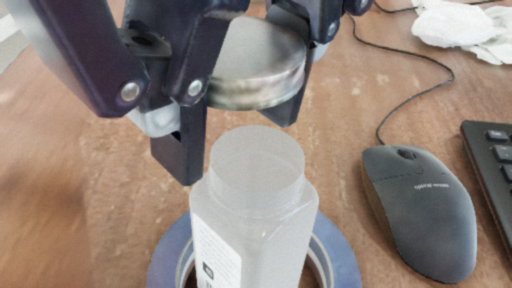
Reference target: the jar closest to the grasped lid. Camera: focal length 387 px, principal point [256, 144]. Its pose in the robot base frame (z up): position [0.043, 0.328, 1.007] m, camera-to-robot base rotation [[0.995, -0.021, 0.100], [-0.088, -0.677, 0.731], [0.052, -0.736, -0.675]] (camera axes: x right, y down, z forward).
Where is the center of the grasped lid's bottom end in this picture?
[237, 71]
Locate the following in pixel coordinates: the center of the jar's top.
[257, 155]
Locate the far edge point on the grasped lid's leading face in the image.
[240, 40]
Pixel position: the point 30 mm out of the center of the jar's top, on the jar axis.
[262, 90]
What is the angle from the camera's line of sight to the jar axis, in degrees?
46°
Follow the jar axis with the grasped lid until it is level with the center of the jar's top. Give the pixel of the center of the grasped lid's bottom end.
[235, 142]
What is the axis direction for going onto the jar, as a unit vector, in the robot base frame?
[0.00, 0.00, -1.00]
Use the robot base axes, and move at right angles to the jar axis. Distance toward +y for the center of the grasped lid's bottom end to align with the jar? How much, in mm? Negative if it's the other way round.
-8.0
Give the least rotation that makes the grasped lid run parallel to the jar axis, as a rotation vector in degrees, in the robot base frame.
[1, 0, 0]
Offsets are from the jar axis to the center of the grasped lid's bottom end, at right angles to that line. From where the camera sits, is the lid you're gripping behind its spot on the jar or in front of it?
Behind
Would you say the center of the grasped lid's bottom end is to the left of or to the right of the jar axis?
left
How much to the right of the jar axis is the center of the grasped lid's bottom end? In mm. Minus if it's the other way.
-8.8
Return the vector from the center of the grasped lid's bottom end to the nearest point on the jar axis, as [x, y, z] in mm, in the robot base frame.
[8.0, -8.0, 0.0]
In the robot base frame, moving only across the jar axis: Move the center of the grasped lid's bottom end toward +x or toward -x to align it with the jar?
+x
